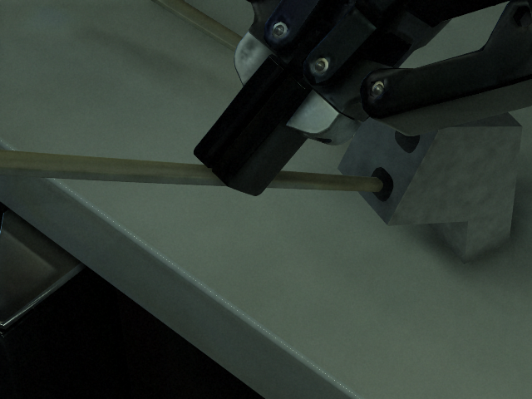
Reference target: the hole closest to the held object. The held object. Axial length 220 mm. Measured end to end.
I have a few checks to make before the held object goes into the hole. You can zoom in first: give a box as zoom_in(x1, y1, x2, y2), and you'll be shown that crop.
zoom_in(310, 120, 430, 240)
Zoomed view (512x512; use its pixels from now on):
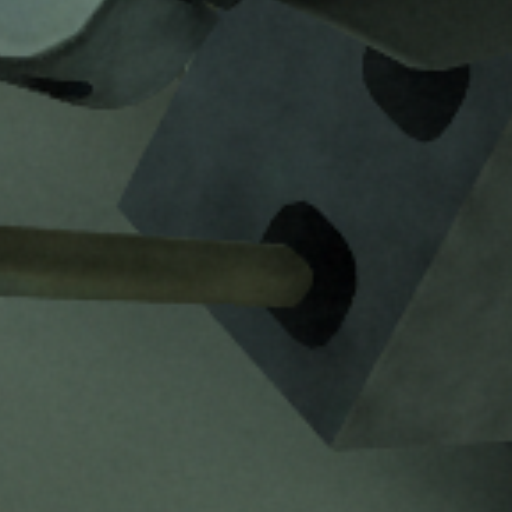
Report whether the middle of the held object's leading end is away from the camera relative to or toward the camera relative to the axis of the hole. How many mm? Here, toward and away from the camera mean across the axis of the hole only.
Toward, 0.2 mm
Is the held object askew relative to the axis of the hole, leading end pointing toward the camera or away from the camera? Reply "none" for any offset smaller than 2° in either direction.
Away
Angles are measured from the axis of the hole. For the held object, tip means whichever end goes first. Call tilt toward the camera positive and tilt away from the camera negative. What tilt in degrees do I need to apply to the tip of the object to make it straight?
+17°
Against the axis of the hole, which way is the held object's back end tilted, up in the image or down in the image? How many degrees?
Up, 3°
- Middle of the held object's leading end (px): (284, 275)
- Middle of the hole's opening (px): (304, 275)
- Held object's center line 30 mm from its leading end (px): (92, 264)
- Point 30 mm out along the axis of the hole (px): (22, 284)
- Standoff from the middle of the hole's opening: 2.4 mm
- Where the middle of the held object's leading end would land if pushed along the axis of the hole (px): (306, 275)
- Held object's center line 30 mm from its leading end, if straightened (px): (0, 285)
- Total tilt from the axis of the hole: 18°
